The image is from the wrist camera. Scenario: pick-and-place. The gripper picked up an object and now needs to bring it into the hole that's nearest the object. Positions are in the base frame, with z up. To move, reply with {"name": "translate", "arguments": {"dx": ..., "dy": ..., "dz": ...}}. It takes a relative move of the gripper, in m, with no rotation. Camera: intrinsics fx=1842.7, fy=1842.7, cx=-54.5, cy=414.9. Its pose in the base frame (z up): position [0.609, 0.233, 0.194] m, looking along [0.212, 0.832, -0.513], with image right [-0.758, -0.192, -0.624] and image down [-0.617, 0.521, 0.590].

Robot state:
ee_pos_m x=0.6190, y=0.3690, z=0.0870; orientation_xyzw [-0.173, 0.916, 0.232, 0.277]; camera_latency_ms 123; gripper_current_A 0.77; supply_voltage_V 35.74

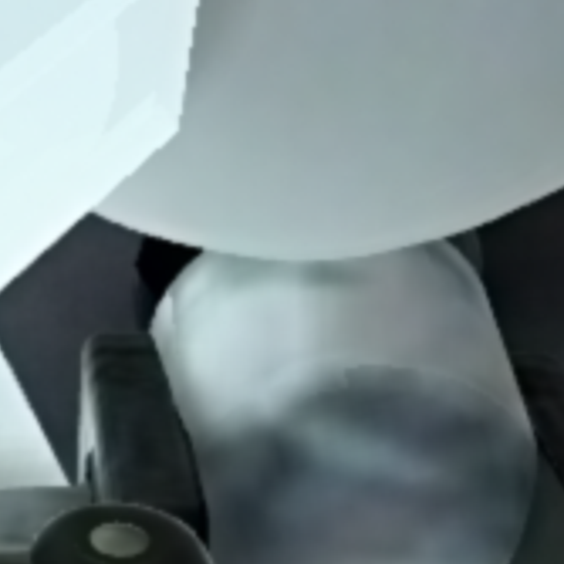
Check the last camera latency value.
123 ms
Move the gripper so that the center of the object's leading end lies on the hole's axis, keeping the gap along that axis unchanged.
{"name": "translate", "arguments": {"dx": -0.0012, "dy": 0.0015, "dz": -0.0002}}
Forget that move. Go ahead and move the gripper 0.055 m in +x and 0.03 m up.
{"name": "translate", "arguments": {"dx": 0.0550, "dy": 0.0000, "dz": 0.0300}}
